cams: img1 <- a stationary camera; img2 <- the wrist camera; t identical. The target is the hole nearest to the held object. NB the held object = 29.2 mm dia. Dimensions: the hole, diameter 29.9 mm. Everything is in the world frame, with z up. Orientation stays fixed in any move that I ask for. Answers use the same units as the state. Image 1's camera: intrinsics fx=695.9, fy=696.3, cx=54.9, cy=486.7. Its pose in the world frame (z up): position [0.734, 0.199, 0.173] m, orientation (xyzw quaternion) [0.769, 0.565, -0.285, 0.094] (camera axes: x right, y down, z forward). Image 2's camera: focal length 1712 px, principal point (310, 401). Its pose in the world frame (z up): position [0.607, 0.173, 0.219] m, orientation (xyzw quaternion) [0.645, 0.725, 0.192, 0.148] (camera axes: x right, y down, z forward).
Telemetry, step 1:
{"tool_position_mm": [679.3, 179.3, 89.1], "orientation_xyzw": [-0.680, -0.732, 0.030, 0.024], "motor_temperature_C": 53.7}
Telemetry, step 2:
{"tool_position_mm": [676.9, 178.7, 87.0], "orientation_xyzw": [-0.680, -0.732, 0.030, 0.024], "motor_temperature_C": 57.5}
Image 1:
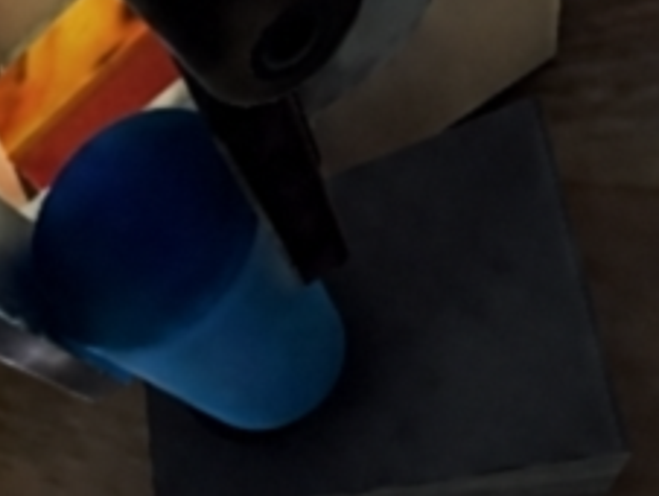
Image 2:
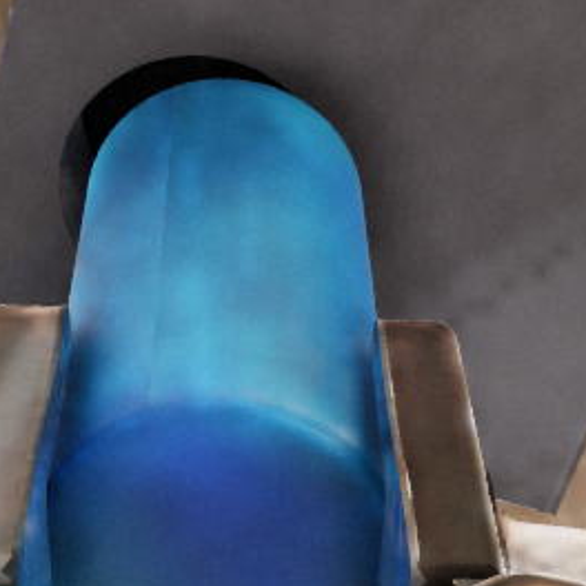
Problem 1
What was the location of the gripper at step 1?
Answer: [679.3, 179.3, 89.1]

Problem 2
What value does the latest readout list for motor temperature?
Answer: 57.5 C

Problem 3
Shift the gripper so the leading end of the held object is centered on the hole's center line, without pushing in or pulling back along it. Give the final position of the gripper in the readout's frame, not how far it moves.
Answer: [677.1, 175.6, 87.0]
